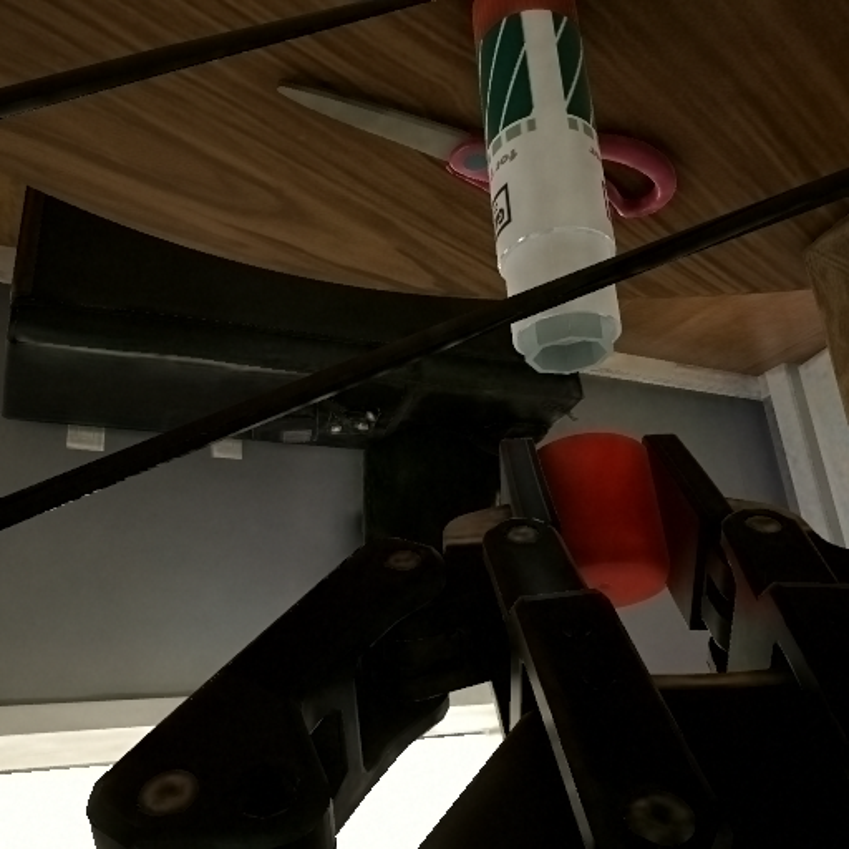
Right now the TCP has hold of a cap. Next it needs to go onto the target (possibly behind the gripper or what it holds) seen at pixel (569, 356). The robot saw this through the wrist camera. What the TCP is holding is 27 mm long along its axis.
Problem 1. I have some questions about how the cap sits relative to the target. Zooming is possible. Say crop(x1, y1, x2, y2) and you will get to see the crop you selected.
crop(430, 250, 820, 640)
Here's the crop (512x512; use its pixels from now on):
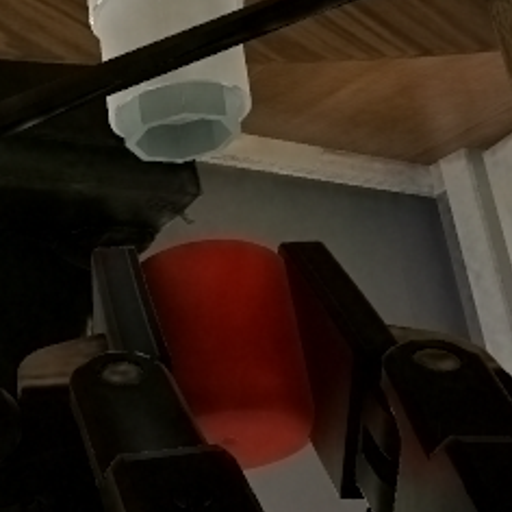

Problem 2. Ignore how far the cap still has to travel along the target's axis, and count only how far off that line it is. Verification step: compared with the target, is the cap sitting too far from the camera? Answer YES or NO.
YES

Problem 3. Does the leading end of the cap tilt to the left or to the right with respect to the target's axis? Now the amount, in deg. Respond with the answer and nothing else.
2° left

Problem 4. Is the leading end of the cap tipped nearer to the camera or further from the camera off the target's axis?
Further

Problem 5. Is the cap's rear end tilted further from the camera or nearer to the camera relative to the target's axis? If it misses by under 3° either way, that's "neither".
Nearer
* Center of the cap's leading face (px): [203, 284]
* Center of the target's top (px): [183, 139]
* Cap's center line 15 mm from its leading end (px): [217, 370]
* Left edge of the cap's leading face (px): [120, 296]
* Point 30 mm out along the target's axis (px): [206, 314]
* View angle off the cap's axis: 59°
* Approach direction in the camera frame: [-0.06, -0.93, 0.36]
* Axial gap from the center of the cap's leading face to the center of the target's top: 24.7 mm
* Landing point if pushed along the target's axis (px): [185, 142]
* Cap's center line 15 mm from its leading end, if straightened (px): [216, 378]
